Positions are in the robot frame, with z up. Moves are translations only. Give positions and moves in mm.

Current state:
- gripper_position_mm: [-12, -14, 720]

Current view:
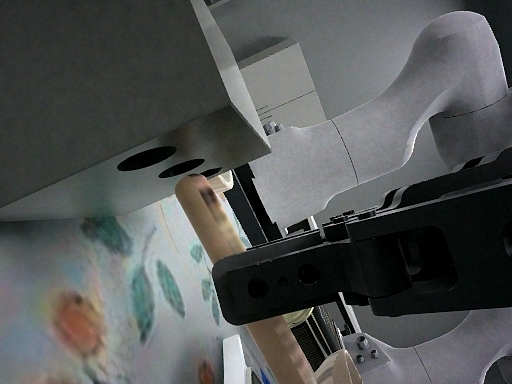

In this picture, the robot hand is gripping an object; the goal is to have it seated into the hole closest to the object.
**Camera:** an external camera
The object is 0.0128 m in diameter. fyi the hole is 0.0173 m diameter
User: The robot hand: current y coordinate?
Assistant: -14
